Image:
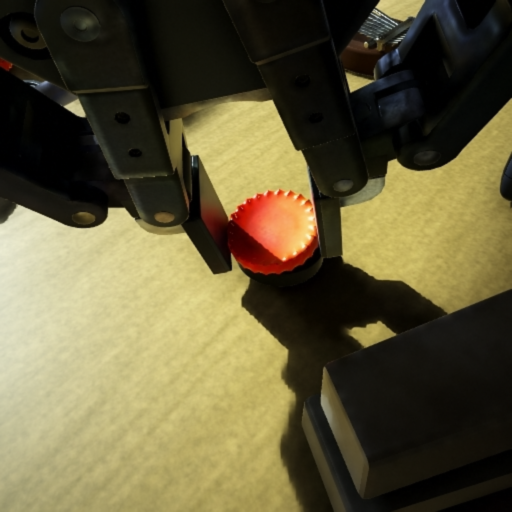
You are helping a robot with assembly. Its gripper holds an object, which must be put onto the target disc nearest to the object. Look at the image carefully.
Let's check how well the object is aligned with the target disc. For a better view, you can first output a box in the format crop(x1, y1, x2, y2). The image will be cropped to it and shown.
crop(180, 110, 380, 310)
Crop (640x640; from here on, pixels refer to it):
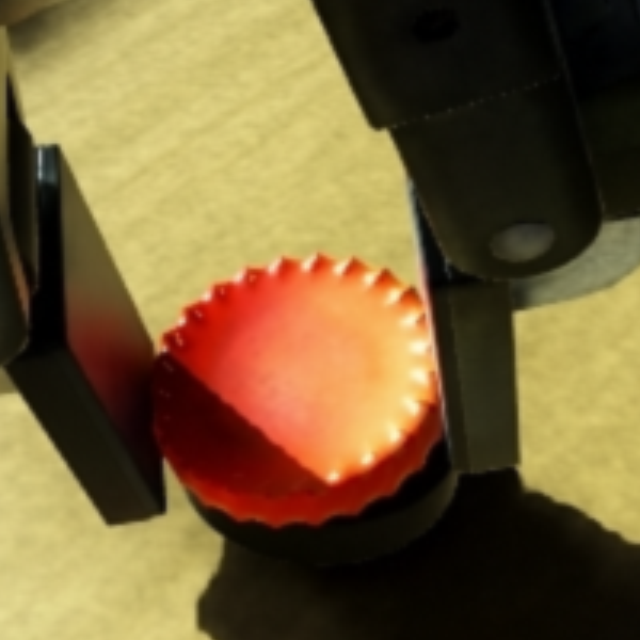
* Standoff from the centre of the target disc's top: 6.2 mm
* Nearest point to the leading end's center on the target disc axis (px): (320, 378)
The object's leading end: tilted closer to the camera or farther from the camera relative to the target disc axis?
Farther
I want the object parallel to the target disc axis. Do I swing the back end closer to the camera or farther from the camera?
Farther
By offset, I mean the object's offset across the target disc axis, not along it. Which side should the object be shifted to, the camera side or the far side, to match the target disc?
The far side, 4.0 mm.
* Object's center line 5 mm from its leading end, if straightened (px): (304, 368)
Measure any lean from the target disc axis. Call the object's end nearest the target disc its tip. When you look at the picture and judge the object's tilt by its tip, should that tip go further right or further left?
The tip should go further left.
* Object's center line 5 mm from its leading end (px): (295, 375)
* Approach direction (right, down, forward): [0.01, 0.70, 0.71]
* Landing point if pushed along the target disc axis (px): (302, 444)
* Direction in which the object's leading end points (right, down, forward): [0.21, 0.55, 0.81]
